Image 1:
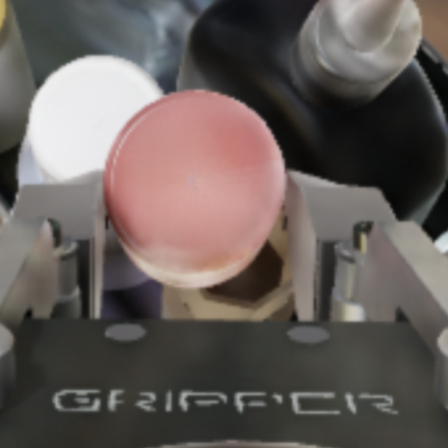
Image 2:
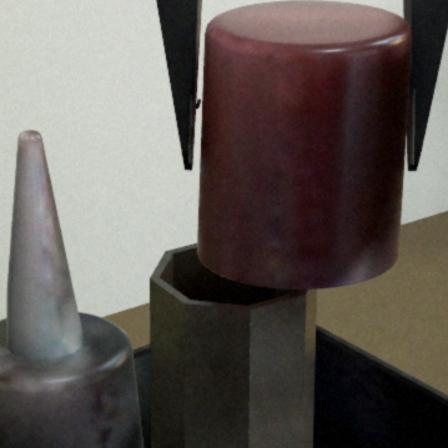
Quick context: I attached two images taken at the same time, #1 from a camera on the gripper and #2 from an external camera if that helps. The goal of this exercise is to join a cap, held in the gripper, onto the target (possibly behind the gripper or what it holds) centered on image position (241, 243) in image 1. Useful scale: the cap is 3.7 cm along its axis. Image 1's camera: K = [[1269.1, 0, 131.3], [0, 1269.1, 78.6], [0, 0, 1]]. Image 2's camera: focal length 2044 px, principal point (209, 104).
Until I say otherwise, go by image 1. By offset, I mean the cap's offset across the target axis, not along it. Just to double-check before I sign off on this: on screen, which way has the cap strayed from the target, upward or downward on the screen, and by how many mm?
Upward, 5.9 mm
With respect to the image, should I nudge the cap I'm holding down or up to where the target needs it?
down
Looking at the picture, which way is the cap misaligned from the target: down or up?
Up
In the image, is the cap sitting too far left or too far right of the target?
Left
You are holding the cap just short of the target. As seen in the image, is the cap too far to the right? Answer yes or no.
No
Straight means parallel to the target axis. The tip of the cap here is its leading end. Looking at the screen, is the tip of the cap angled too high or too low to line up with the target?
Too high
